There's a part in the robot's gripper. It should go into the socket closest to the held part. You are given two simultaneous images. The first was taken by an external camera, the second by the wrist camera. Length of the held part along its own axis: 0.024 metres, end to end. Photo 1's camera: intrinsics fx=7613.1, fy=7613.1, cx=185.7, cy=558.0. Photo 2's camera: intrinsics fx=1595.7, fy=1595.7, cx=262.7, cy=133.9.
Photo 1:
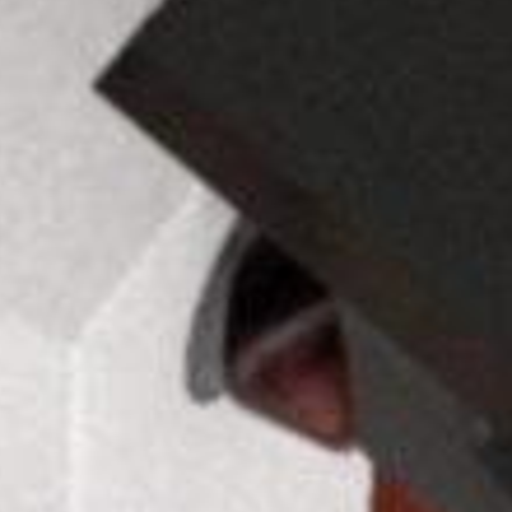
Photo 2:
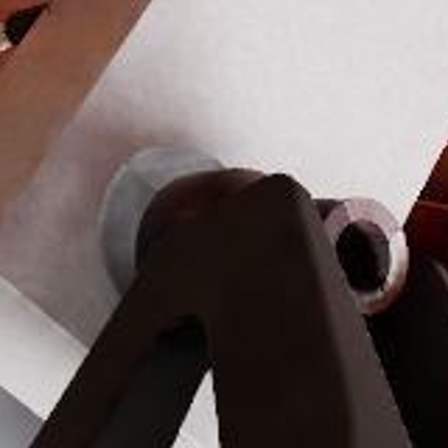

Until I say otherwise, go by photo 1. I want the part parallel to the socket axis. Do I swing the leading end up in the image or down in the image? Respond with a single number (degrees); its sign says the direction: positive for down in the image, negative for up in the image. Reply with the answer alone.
1

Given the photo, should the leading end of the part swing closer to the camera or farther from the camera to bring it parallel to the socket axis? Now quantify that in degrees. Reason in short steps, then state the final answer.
Leading end at (279, 277)
10 mm back along its center line: (421, 346)
If it were straight, that would be at (426, 345)
The difference has a component of 3.2 px closer to the camera
At about 4.66 px/mm, that's 3.2 / 4.66 = 0.7 mm
Its rear end leans asin(0.7 / 10) = 4° that way, so its leading end points farther from the camera
Final answer: Closer, 4°

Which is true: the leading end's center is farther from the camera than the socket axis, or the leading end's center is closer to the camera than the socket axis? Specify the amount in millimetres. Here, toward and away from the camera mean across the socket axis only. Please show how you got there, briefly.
Photo 1: leading end at (279, 277), socket at (264, 262)
Photo 2: leading end at (197, 256), socket at (182, 240)
Let g be the gap along the axis, d the offset away from photo 1's camera, and s the offset downward in photo 1
s ≈ 0.5 mm
In photo 1 it looks 1.2 mm out along the axis: 0.95 g + 0.3 d = 1.2
In photo 2 it looks 1.7 mm across the axis (down is positive): -0.99 d + 0.11 s = 1.7
Solving: g = 1.8 mm, d = -1.7 mm
Final answer: Closer, 1.7 mm
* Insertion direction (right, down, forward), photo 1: [-0.86, -0.41, 0.29]
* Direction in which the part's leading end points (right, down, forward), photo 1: [-0.83, -0.42, 0.36]
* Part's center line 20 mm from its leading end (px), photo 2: (334, 260)
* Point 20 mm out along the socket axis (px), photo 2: (313, 226)
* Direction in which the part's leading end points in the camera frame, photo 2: [-0.62, 0.04, 0.79]
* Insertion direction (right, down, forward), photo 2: [-0.60, 0.11, 0.79]
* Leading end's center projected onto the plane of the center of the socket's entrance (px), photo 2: (186, 257)
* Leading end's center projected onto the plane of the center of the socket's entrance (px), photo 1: (254, 265)

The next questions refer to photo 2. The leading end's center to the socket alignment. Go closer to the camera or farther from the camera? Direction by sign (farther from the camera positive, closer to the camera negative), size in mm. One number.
-0.3

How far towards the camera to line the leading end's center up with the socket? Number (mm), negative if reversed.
0.3
